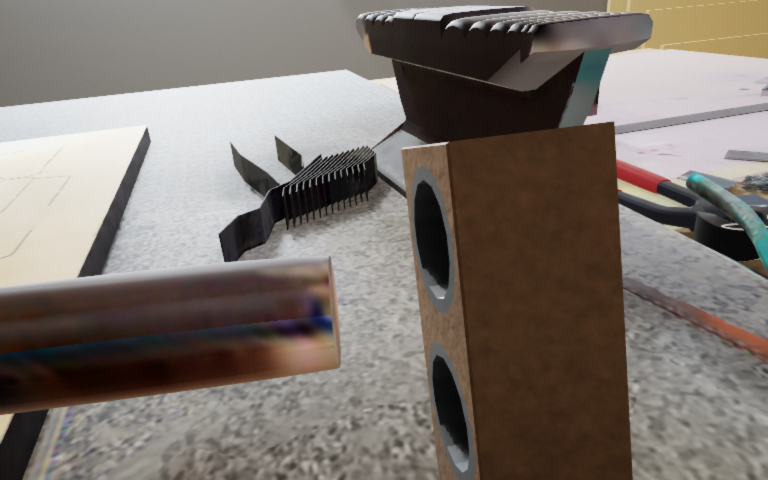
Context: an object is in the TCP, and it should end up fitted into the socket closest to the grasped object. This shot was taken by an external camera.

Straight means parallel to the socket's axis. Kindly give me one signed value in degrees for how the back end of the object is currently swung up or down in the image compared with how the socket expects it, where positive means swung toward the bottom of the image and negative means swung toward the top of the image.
-3°

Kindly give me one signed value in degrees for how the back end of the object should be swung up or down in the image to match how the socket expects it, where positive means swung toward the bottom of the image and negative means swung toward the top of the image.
+3°

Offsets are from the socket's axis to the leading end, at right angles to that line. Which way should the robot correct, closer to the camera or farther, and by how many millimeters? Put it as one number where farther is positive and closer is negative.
+2.9 mm

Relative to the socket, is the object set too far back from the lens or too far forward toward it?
Too far forward toward the lens, 2.9 mm.

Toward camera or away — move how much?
2.9 mm away from the camera.

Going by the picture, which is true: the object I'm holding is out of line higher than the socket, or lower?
lower

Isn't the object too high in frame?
No

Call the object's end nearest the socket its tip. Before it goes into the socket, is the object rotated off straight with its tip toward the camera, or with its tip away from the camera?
It's rotated with its tip toward the camera.

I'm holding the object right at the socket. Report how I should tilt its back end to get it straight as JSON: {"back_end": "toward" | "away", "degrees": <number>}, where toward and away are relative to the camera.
{"back_end": "toward", "degrees": 6}
